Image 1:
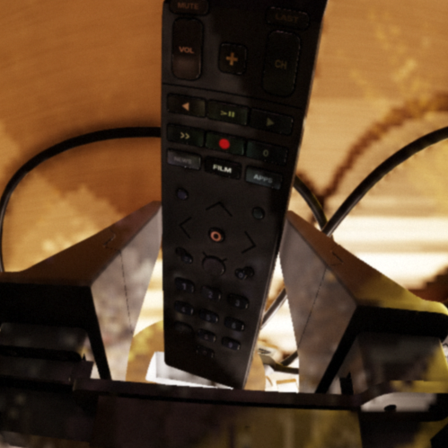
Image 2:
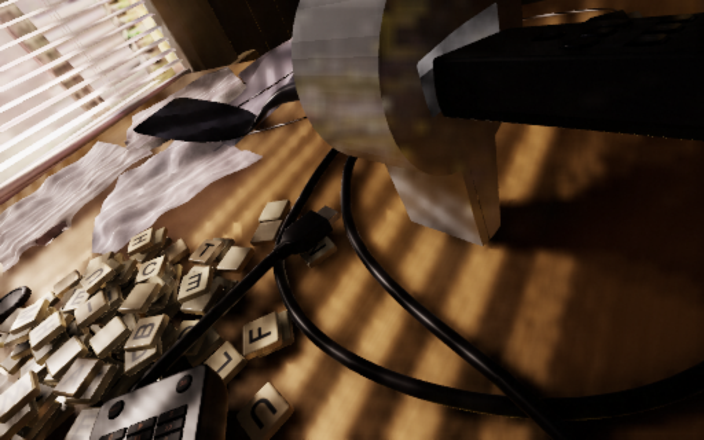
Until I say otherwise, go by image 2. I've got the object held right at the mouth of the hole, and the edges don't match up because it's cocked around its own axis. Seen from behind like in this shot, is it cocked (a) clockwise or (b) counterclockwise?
a
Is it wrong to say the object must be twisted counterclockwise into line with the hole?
No
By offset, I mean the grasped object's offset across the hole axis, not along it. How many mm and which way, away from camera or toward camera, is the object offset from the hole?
7.9 mm toward the camera.
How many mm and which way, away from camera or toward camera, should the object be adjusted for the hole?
7.9 mm away from the camera.
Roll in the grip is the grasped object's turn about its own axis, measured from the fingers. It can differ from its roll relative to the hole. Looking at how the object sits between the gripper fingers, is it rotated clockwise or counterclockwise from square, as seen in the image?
Clockwise
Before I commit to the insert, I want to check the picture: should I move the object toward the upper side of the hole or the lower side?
Move it toward the upper side in the picture.
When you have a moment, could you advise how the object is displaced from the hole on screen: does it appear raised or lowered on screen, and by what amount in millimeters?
Lowered, 3.6 mm
